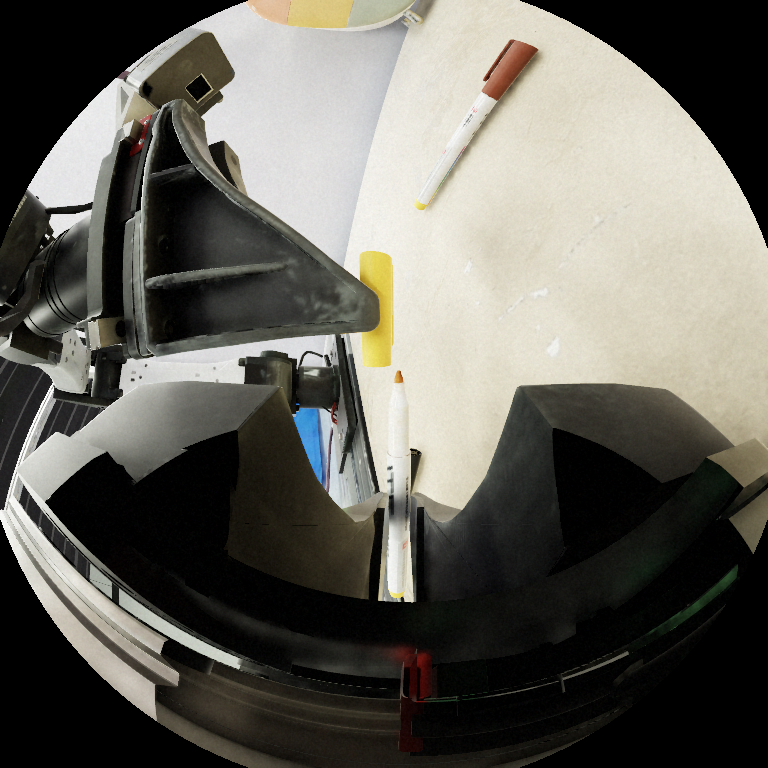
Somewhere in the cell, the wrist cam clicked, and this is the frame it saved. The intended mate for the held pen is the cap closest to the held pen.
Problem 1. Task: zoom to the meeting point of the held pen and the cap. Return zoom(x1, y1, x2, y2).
zoom(350, 330, 480, 460)
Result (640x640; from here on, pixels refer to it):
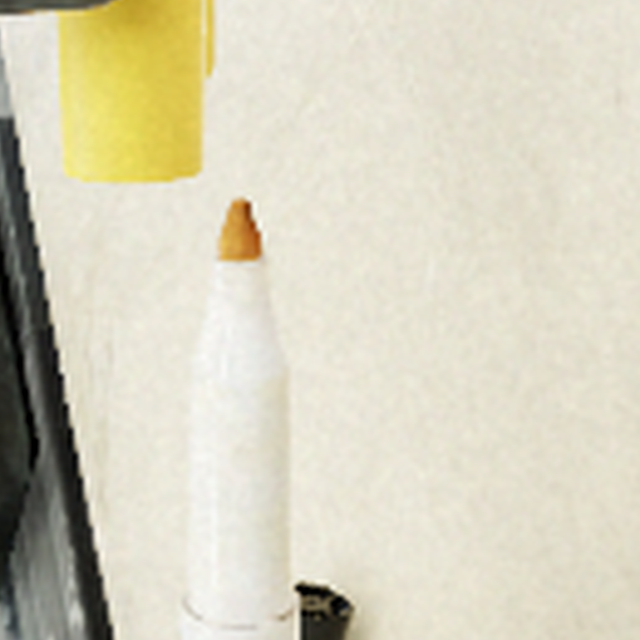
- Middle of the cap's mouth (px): (133, 170)
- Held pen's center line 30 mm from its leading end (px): (241, 561)
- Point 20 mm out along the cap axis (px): (138, 416)
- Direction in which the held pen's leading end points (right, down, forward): [-0.02, -0.97, -0.24]
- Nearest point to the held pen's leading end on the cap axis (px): (133, 194)
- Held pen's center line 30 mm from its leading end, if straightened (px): (239, 558)
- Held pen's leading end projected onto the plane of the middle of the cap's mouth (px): (240, 174)
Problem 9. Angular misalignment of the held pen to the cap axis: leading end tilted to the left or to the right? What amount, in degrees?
0°
